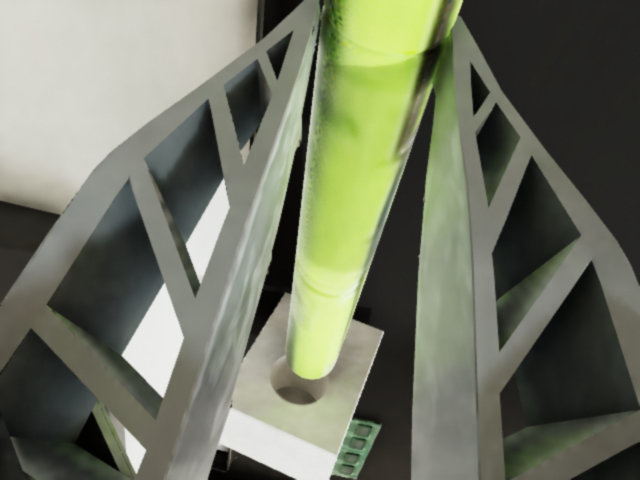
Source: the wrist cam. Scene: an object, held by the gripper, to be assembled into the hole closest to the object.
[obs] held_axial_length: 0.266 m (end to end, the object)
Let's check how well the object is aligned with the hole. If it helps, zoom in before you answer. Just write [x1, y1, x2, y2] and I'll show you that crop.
[190, 110, 490, 410]
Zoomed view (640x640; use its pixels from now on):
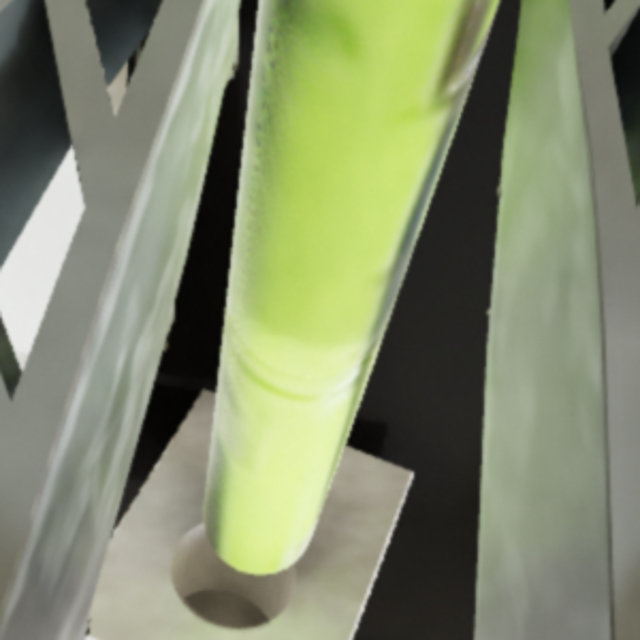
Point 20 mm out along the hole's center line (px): (248, 500)

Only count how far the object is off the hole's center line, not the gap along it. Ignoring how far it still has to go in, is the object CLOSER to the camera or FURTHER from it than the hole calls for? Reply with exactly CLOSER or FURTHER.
FURTHER

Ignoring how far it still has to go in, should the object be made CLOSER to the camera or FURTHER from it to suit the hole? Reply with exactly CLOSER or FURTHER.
CLOSER
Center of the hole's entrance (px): (233, 571)
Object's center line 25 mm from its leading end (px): (272, 464)

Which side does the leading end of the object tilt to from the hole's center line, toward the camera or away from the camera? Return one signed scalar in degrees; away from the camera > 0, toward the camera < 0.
15

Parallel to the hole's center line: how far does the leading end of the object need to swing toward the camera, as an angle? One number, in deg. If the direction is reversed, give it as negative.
15
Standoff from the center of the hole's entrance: 6 mm
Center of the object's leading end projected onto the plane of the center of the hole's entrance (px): (254, 543)

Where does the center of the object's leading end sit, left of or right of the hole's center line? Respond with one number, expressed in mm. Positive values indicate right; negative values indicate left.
2

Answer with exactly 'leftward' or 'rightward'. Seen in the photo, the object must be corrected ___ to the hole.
leftward
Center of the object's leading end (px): (258, 523)
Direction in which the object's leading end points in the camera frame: [-0.10, 0.55, 0.83]

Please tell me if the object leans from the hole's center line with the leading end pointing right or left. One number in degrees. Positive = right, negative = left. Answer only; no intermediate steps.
0

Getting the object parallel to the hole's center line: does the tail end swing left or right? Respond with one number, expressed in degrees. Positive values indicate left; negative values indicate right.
0
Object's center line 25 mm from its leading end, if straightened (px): (281, 428)
